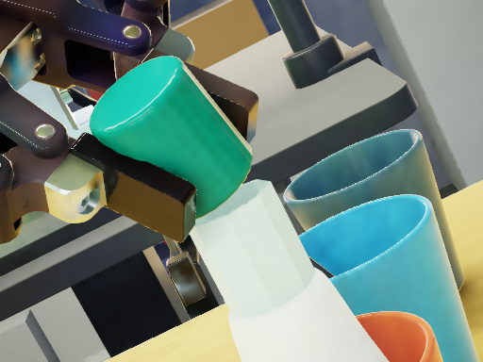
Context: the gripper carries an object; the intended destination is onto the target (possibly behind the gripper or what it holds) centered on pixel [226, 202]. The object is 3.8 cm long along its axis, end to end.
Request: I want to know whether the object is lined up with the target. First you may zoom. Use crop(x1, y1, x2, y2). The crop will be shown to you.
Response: crop(60, 0, 310, 250)
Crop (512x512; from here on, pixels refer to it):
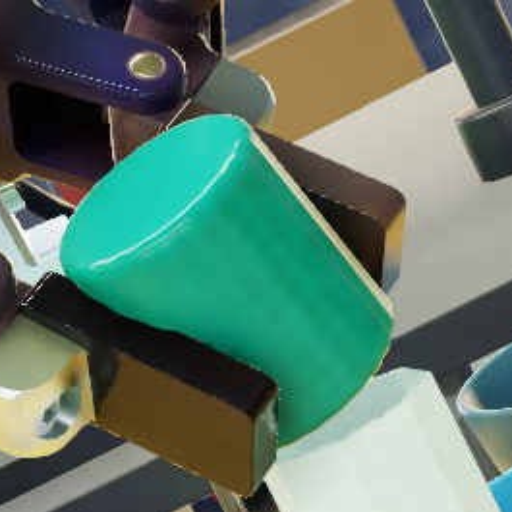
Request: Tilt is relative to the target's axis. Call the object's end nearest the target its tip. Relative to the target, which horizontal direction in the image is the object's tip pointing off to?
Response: Right
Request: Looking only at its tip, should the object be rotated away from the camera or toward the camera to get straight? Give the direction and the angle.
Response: Toward the camera, 16°
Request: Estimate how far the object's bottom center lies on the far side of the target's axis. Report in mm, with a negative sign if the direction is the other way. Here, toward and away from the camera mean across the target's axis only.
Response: 2
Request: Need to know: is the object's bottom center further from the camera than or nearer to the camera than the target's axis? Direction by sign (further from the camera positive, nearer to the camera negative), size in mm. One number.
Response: 2
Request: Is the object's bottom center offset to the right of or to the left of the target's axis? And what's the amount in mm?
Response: 3 mm left
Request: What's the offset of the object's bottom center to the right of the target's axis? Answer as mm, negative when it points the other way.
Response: -3
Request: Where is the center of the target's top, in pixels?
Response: (340, 414)
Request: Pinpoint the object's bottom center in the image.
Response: (301, 376)
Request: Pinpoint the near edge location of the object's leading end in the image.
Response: (332, 425)
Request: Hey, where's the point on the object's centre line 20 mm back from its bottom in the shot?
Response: (223, 281)
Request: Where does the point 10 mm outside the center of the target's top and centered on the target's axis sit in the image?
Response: (310, 355)
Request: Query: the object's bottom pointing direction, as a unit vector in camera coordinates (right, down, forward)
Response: [0.54, 0.69, 0.48]
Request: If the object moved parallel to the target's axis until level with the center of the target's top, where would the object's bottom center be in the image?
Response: (323, 419)
